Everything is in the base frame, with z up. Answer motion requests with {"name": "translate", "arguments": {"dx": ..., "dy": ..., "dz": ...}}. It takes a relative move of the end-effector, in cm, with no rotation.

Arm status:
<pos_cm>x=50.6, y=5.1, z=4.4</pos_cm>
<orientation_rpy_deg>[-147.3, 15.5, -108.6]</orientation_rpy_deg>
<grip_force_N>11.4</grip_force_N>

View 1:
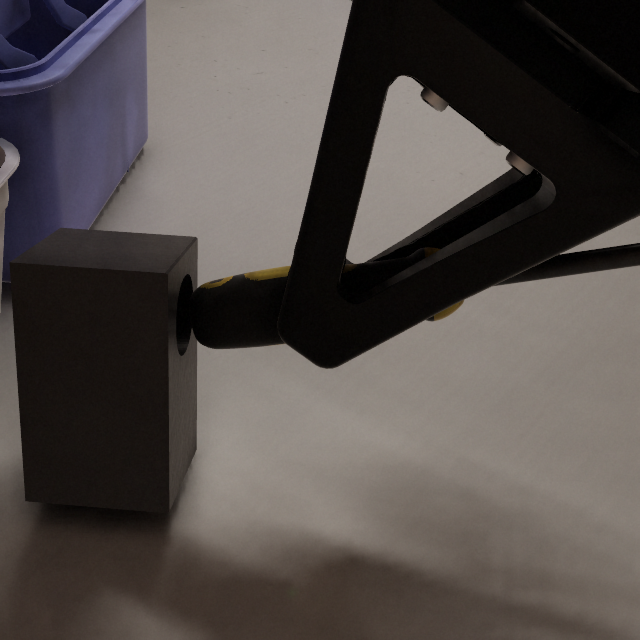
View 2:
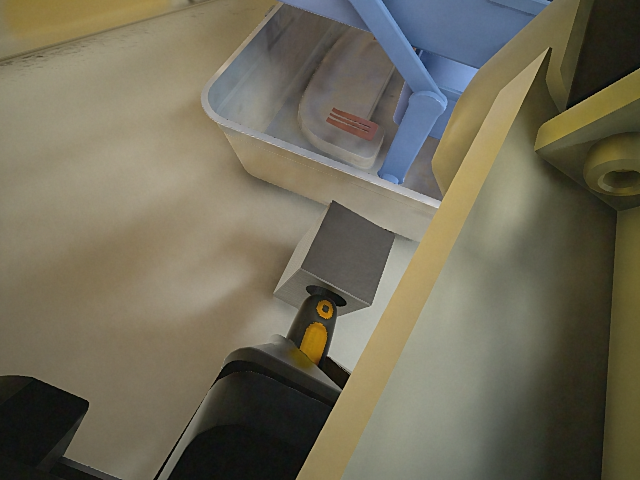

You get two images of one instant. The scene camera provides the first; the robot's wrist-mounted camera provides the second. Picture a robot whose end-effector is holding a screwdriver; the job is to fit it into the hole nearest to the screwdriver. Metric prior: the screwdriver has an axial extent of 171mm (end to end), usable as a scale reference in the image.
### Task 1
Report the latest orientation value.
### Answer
[-147.3, 15.5, -108.6]
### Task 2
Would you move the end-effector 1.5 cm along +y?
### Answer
{"name": "translate", "arguments": {"dx": 0.0, "dy": 1.5, "dz": 0.0}}
